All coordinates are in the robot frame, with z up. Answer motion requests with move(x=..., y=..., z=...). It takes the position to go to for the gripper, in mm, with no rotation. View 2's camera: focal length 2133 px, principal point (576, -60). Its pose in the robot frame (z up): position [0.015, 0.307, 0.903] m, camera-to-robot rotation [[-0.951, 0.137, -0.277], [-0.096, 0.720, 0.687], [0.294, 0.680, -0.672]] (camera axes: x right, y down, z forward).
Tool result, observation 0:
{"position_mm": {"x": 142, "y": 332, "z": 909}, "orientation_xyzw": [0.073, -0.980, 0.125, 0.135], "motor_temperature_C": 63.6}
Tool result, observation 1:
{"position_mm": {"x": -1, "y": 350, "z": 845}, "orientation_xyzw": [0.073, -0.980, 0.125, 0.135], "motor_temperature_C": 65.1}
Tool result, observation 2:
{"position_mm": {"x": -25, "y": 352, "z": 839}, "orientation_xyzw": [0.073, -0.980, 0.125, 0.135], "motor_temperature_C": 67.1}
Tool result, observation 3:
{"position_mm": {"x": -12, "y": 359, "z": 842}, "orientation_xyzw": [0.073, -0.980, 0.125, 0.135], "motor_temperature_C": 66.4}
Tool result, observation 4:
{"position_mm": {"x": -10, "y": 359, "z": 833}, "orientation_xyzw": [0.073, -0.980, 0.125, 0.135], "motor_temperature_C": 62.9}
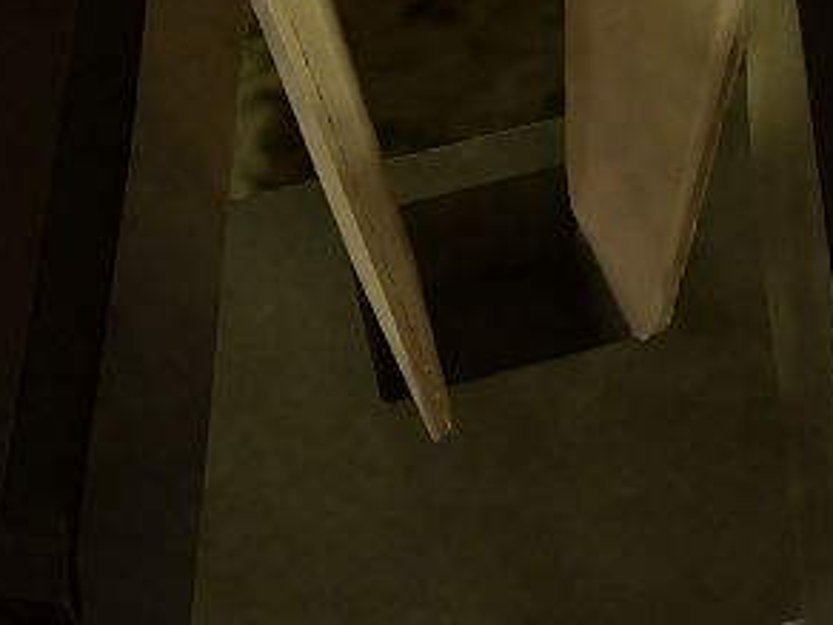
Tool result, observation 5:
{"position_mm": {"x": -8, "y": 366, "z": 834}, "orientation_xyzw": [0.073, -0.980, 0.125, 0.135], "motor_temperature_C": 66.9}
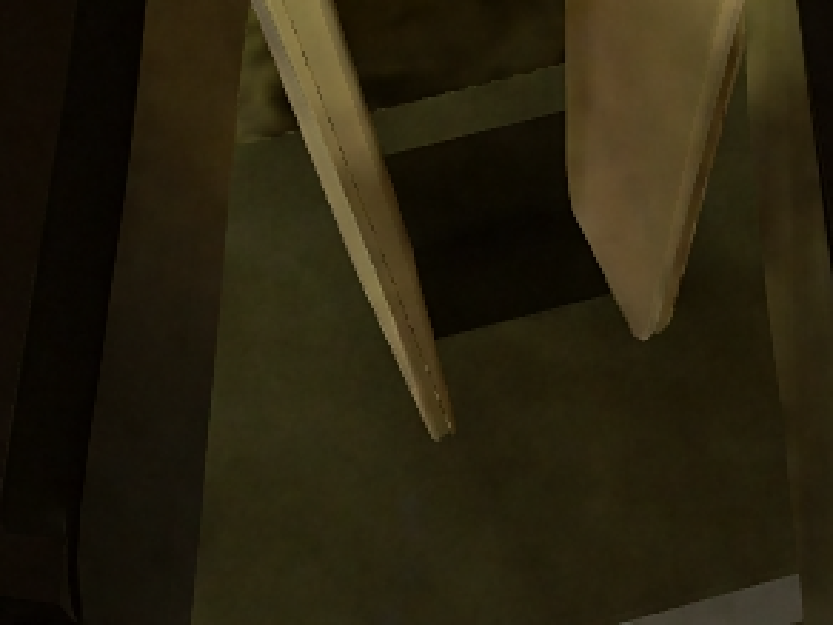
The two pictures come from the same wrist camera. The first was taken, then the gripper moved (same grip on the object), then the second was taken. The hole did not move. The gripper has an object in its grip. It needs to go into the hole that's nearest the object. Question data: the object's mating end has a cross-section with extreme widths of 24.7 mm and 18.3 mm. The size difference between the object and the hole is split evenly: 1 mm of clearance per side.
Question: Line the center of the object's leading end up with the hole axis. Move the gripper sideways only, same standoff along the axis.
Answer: move(x=-9, y=362, z=824)
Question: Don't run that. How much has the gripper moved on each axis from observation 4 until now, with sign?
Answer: {"x": 2, "y": 7, "z": 1}
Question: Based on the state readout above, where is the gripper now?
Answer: {"x": -8, "y": 366, "z": 834}
